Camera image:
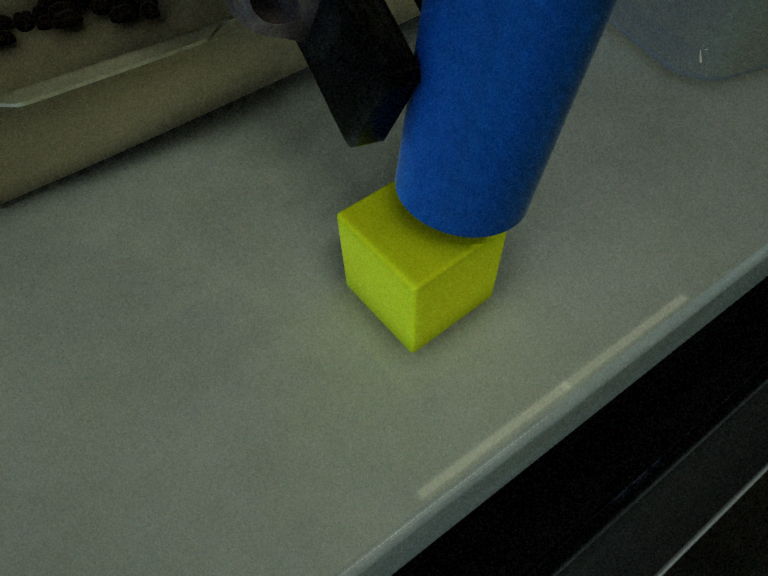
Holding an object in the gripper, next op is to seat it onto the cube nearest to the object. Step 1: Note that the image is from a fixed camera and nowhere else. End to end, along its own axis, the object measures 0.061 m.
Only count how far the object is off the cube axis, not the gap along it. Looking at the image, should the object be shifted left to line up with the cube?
Yes
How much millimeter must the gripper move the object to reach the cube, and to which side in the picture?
8.4 mm to the left
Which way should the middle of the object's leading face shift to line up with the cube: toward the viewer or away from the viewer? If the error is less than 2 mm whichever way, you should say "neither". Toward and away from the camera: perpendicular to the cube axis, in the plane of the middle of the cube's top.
Toward
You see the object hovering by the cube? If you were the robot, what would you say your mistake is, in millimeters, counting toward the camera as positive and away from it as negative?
-4.9 mm
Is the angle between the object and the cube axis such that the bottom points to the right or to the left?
Left
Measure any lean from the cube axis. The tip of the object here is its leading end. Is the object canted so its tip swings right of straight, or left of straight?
Left
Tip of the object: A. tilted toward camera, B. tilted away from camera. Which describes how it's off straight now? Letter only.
A
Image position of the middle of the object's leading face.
(462, 189)
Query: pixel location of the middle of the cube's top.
(421, 218)
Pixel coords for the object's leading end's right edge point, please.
(529, 200)
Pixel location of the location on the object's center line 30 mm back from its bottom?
(496, 60)
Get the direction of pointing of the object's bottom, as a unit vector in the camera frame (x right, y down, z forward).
[-0.09, 0.62, 0.78]
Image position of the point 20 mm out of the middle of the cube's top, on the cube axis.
(424, 147)
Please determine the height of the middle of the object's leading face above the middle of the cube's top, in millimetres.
4.9 mm
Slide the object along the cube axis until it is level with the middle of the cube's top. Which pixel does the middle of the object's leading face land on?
(460, 205)
